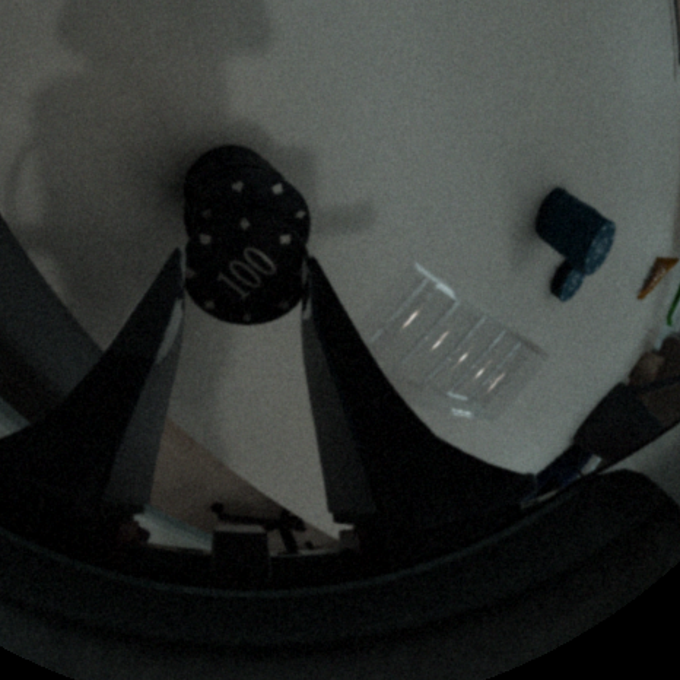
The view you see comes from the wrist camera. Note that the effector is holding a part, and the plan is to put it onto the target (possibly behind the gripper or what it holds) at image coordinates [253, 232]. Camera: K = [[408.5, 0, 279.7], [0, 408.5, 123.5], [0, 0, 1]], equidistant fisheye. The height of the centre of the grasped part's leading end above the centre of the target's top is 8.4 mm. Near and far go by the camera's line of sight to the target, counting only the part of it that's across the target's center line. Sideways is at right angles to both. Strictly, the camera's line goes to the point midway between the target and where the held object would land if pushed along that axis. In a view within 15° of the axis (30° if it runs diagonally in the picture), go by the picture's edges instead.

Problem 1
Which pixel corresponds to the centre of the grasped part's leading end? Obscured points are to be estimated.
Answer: [246, 269]
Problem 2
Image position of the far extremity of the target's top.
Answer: [274, 277]
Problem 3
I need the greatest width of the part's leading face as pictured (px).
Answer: 127
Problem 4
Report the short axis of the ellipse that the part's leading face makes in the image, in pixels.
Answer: 109
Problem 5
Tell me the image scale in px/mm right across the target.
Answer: 3.2
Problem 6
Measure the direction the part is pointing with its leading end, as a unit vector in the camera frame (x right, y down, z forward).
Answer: [-0.06, -0.15, 0.99]
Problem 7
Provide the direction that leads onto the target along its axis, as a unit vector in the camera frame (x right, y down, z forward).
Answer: [-0.29, -0.20, 0.94]
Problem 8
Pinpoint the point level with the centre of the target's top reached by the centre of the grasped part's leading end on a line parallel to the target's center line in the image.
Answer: [240, 255]
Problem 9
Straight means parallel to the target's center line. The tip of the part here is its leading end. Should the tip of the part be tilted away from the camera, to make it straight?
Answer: No
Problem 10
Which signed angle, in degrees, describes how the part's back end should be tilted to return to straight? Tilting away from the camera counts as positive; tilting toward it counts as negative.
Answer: +7.7°
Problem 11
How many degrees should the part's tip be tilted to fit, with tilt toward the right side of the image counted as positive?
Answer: -11.6°
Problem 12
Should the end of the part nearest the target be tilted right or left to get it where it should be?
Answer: left
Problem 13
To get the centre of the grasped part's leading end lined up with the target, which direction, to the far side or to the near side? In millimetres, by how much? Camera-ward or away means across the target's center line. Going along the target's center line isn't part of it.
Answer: 5.8 mm to the near side
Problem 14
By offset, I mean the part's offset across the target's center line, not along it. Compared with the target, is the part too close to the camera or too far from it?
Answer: Too far
